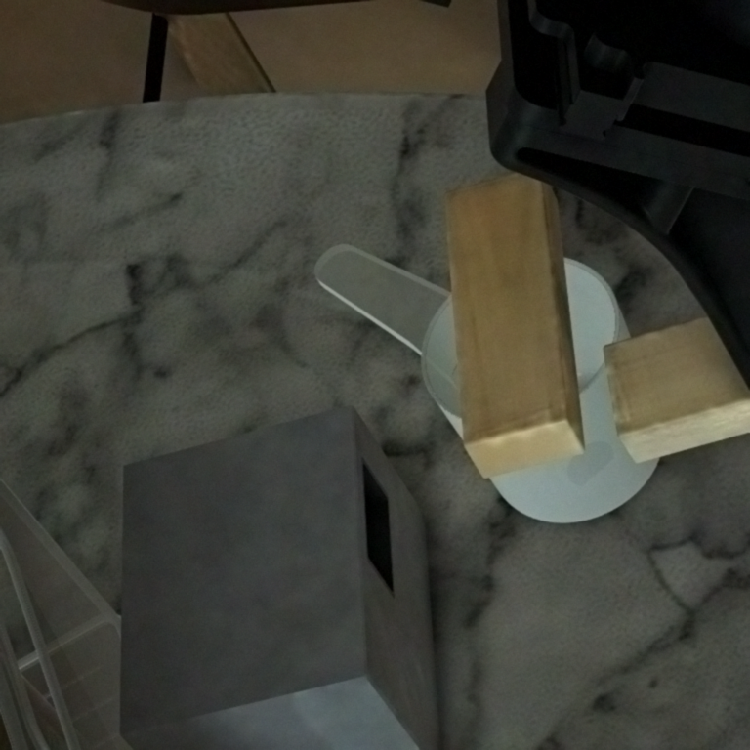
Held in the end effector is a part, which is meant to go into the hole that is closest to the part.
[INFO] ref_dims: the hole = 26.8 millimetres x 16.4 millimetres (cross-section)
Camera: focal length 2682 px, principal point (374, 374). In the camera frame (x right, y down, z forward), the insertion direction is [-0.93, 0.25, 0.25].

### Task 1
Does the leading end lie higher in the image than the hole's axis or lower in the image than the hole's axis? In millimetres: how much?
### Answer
higher, 13.5 mm

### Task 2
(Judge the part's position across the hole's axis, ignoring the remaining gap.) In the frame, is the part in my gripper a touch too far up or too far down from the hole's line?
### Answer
up

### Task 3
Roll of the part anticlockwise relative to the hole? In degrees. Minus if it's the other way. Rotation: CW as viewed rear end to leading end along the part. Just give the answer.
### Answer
6

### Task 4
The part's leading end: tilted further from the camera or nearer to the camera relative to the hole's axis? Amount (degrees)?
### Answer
further, 1°

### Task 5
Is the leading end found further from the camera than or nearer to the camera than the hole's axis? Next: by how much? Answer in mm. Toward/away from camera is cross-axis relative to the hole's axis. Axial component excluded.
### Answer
nearer, 6.4 mm

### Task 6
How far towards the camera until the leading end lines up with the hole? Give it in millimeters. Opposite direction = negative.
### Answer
-6.4

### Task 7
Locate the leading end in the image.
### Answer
(618, 404)

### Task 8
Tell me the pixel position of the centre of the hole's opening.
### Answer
(378, 527)

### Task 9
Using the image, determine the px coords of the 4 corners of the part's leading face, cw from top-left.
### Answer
(601, 344), (619, 373), (635, 465), (616, 437)

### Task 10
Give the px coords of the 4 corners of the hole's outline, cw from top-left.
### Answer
(362, 461), (387, 498), (393, 593), (368, 557)

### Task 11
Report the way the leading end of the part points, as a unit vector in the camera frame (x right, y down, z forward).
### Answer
[-0.92, 0.27, 0.26]

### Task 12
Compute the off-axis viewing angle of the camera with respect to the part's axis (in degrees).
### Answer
79°

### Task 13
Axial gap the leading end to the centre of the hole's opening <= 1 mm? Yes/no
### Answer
no

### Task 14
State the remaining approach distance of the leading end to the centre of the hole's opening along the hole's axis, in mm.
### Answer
63.2 mm

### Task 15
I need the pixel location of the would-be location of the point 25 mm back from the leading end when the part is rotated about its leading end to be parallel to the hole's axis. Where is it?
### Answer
(725, 376)

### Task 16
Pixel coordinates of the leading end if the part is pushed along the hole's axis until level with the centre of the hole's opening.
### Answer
(356, 472)

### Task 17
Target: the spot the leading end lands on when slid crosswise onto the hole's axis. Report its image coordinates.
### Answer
(638, 461)

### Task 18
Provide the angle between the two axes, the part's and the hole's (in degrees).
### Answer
1°
